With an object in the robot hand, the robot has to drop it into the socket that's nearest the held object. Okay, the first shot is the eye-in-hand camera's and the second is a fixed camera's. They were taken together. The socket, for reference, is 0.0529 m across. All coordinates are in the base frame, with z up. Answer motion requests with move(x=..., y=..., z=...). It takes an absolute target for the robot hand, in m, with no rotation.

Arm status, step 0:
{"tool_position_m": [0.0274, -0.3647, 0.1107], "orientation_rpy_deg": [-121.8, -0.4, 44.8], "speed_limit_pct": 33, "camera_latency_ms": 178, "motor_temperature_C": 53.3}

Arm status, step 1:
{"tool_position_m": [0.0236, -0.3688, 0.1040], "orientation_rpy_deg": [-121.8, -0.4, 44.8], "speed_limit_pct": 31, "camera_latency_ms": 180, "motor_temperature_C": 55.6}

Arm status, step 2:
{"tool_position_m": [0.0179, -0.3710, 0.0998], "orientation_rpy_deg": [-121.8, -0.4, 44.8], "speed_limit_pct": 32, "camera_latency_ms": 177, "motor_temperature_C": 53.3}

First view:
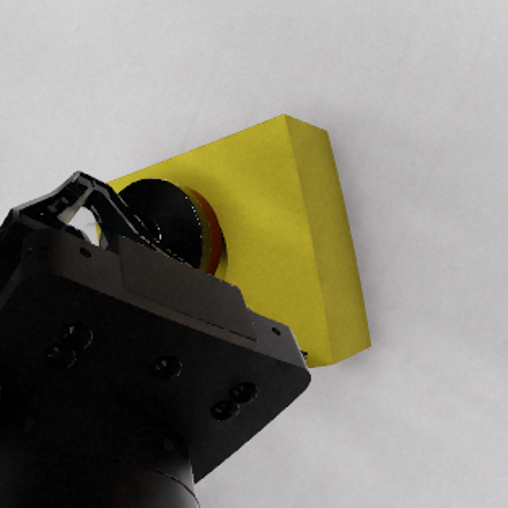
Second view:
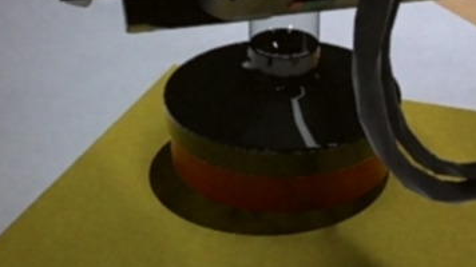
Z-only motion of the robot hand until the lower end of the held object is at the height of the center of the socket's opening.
move(x=0.0179, y=-0.3710, z=0.0989)

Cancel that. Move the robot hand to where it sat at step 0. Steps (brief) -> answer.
Now at [0.0179, -0.3710, 0.0998]
Move by [0.0095, 0.0063, 0.0109]
x: 0.0179 + 0.0095 = 0.0274
y: -0.3710 + 0.0063 = -0.3647
z: 0.0998 + 0.0109 = 0.1107
So: move(x=0.0274, y=-0.3647, z=0.1107)
